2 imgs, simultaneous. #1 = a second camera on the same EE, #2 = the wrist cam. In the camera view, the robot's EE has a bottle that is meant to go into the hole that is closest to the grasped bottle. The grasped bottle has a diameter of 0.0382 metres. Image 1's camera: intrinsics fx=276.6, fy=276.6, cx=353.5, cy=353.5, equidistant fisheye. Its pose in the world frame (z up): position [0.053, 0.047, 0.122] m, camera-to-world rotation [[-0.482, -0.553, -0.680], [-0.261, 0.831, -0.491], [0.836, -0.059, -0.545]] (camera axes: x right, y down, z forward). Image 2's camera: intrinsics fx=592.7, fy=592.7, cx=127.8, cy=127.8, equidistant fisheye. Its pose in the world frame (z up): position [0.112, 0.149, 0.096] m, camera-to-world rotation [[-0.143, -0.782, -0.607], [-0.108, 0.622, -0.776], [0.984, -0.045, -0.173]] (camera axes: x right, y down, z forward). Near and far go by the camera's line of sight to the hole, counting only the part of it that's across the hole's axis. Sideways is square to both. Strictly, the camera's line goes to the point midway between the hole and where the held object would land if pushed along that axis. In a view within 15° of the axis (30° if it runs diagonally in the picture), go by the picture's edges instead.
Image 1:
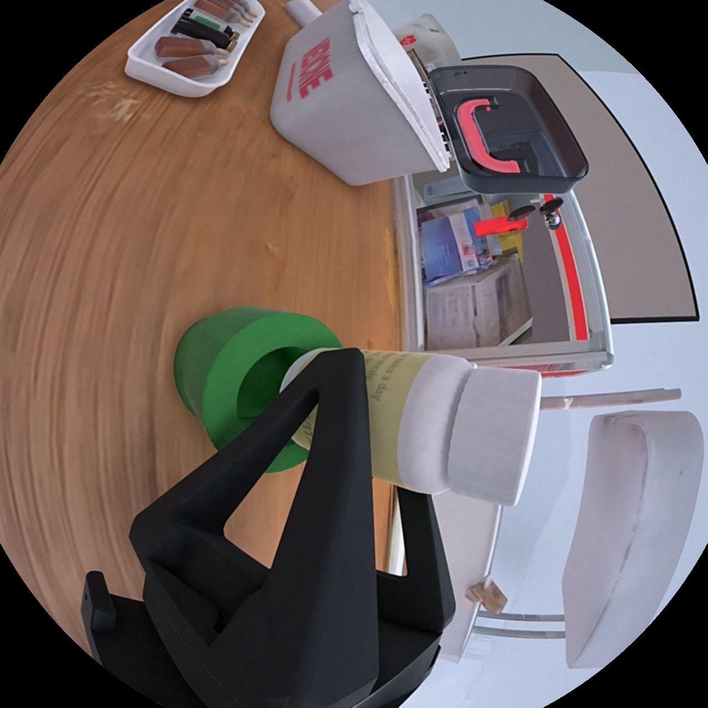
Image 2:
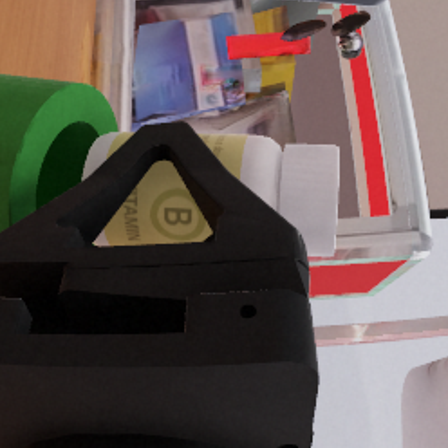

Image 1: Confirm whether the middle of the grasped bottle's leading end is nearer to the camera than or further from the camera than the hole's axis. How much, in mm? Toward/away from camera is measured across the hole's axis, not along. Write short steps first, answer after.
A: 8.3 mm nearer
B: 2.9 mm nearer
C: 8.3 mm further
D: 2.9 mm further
Image 1: leading end at (316, 397), hole at (287, 400)
Image 2: leading end at (100, 190), hole at (73, 184)
Let g be the gap along the axis, d the offset away from image 1's camera, and s the offset downward in image 1
s ≈ -6.4 mm
In image 1 it looks 8.8 mm out along the axis: 0.6 g + 0.8 d + 0.04 s = 8.8
In image 2 it looks 8.8 mm out along the axis: 0.86 g + 0.4 d - 0.31 s = 8.8
Solving: g = 4.1 mm, d = 8.3 mm
Final answer: C

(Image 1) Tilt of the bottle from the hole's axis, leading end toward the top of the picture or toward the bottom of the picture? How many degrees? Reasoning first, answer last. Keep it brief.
Leading end at (316, 397)
50 mm back along its center line: (441, 425)
If it were straight, that would be at (429, 454)
The difference has a component of 31.8 px toward the top of the picture
At about 3.72 px/mm, that's 31.8 / 3.72 = 8.5 mm
Its back end leans asin(8.5 / 50) = 10° that way, so its leading end points toward the bottom of the picture
Final answer: down, 10°
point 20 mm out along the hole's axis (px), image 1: (319, 420)
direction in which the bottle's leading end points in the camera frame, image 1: [-0.75, -0.05, 0.66]
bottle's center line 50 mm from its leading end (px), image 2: (254, 198)
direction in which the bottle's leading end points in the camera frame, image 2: [-0.94, -0.02, 0.33]
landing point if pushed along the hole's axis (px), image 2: (89, 187)
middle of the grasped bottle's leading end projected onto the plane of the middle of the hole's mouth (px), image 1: (310, 394)

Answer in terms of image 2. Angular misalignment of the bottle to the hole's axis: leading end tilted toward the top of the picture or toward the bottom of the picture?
down

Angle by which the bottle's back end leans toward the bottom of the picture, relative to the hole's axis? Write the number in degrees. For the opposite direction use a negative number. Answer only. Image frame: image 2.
-8
